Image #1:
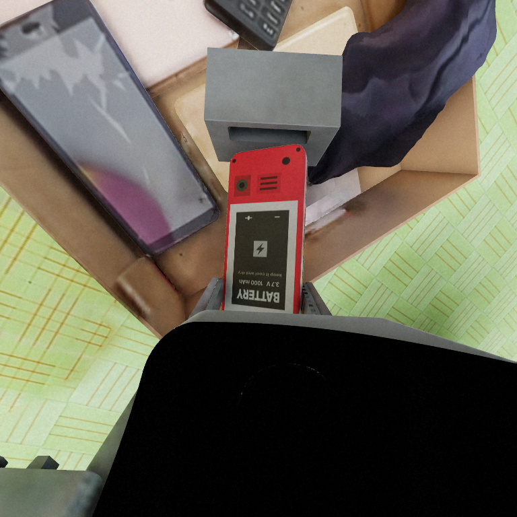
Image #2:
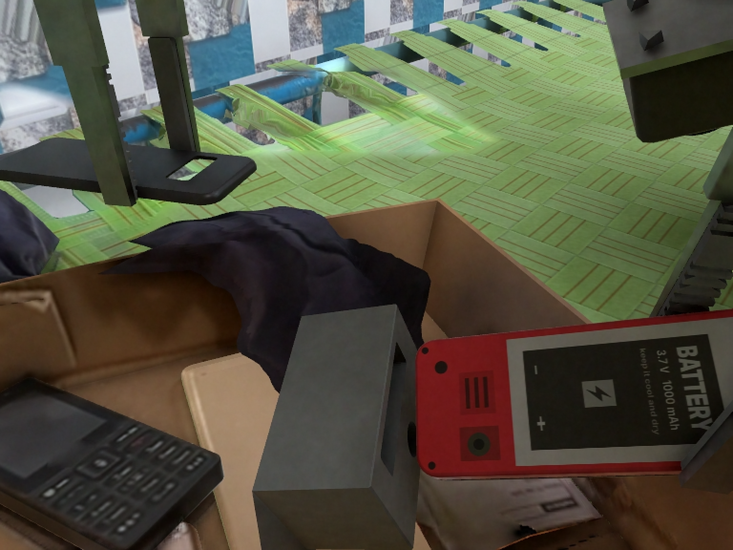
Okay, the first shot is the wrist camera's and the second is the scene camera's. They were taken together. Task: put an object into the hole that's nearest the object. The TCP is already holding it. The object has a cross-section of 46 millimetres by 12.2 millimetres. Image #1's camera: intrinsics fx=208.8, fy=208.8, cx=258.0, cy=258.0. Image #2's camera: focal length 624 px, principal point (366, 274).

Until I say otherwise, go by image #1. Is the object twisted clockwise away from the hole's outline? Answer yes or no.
No

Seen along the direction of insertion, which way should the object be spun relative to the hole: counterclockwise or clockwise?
It should be spun clockwise.

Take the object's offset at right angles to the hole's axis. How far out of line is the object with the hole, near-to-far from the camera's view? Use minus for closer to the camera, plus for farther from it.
+4.2 mm

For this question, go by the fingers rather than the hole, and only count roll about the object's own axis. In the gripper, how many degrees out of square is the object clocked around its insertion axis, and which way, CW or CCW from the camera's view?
20° CCW

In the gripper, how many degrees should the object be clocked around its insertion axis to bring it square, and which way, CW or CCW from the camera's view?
20° CW

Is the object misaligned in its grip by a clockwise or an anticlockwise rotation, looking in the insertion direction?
Anticlockwise
